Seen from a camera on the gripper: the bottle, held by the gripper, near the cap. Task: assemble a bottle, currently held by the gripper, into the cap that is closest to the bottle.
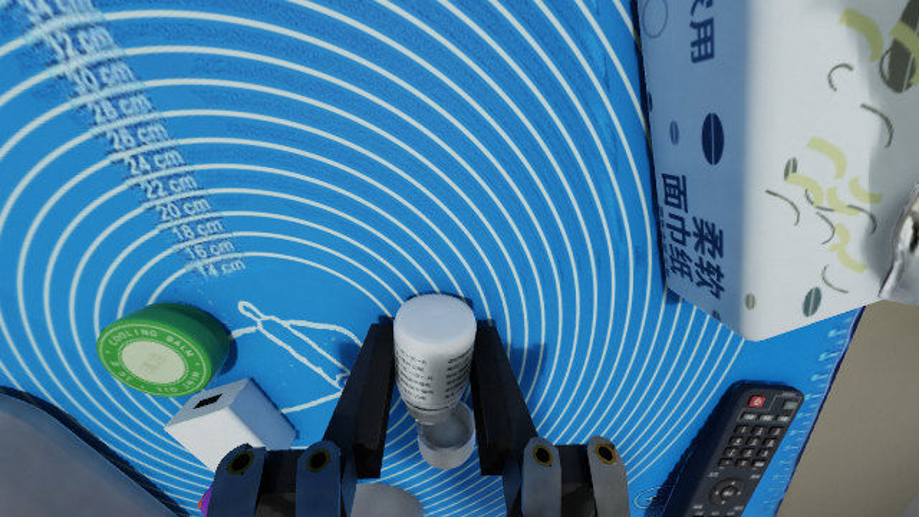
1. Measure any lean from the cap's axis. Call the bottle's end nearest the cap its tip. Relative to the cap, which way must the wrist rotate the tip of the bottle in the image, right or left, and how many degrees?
Right, 5.4 degrees
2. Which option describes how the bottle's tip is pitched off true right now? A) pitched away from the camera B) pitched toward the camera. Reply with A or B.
A
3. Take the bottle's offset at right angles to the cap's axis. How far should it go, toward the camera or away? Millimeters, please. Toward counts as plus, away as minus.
+2.7 mm
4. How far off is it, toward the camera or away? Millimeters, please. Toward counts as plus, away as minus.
-2.7 mm
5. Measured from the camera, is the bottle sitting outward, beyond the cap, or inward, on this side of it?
Outward
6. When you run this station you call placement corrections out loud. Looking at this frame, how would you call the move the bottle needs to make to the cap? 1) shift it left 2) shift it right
2
